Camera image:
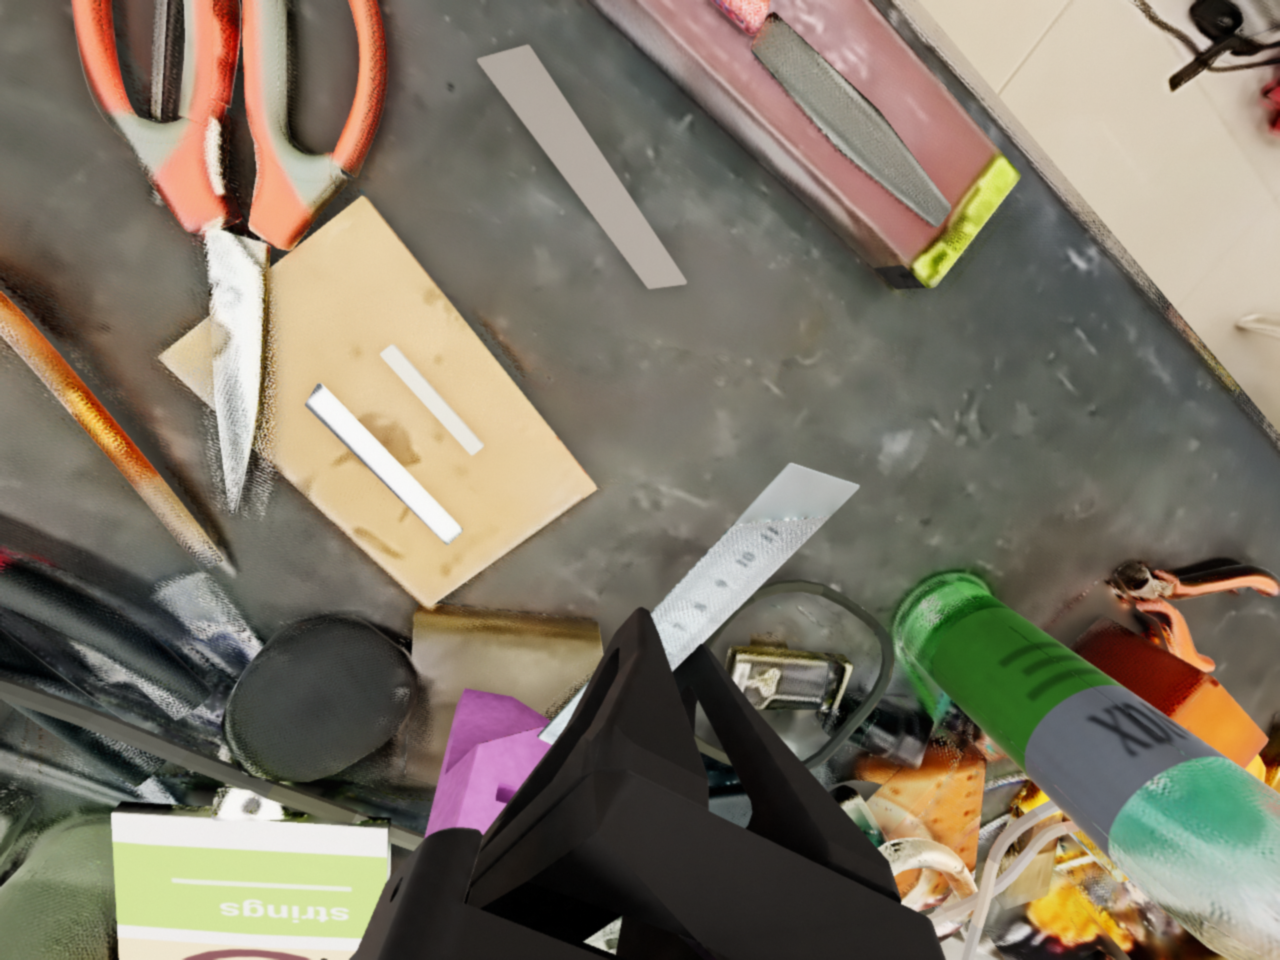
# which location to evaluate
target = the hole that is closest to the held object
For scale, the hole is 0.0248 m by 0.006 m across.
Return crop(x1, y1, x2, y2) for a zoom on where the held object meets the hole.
crop(460, 690, 620, 850)
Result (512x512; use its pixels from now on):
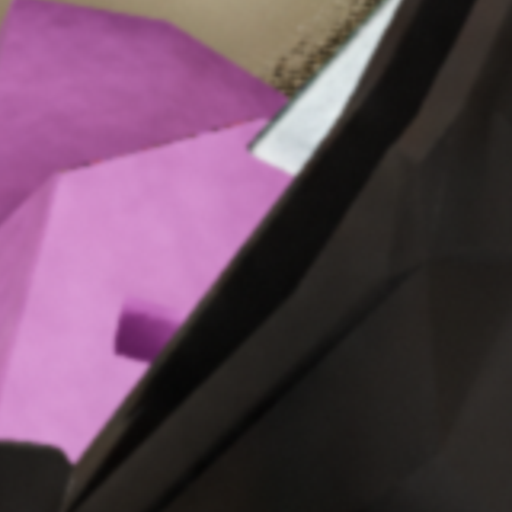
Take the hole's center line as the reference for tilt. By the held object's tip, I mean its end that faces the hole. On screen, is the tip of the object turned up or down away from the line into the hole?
down
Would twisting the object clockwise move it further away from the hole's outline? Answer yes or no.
Yes
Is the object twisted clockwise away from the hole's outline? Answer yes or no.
Yes
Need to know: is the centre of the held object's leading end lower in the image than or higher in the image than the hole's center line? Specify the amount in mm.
higher, 10 mm
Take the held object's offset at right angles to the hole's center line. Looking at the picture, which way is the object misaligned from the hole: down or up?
Up
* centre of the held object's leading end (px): [320, 189]
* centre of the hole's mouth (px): [220, 352]
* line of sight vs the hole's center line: 29 degrees
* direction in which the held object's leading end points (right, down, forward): [-0.56, 0.72, 0.41]
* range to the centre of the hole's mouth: 22.6 cm
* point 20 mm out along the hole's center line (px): [302, 293]
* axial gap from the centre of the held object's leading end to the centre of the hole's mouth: 22 mm
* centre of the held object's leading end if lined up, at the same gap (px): [312, 286]
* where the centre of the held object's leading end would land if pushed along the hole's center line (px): [230, 259]
